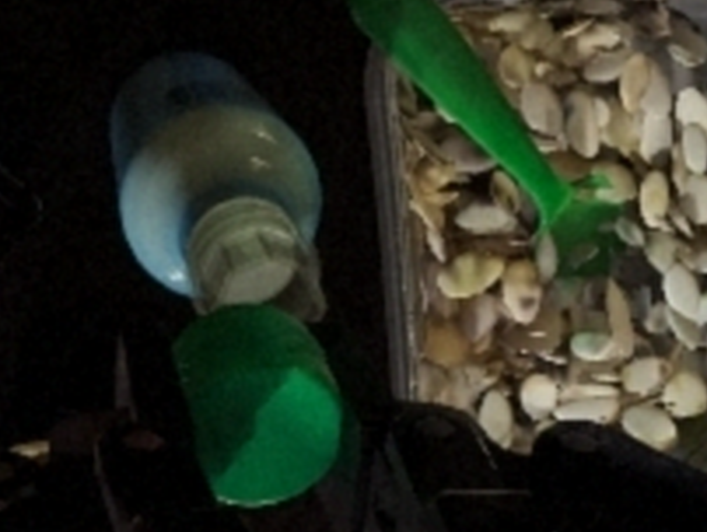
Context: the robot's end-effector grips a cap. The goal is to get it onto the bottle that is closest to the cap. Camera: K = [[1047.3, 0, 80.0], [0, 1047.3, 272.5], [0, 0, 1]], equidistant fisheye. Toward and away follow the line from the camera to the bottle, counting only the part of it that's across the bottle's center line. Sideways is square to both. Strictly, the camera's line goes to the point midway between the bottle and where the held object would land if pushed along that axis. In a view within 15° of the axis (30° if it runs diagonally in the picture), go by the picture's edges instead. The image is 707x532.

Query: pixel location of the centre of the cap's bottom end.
[241, 374]
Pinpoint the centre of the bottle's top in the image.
[269, 309]
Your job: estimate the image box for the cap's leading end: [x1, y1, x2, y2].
[162, 302, 318, 440]
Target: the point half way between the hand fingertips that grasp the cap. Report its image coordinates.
[228, 377]
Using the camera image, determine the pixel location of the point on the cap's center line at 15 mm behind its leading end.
[258, 425]
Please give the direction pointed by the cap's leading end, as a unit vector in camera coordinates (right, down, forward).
[-0.04, -0.41, 0.91]
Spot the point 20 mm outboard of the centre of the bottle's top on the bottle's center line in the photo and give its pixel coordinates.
[290, 356]
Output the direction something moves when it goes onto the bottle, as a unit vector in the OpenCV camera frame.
[0.00, -0.34, 0.94]
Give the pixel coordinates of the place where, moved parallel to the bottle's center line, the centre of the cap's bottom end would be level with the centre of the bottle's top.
[224, 321]
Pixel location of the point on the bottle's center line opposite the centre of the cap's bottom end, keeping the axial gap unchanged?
[292, 360]
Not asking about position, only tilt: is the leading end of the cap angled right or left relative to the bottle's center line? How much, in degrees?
0°
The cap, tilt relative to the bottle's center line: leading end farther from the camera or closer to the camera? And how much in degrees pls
Closer, 5°
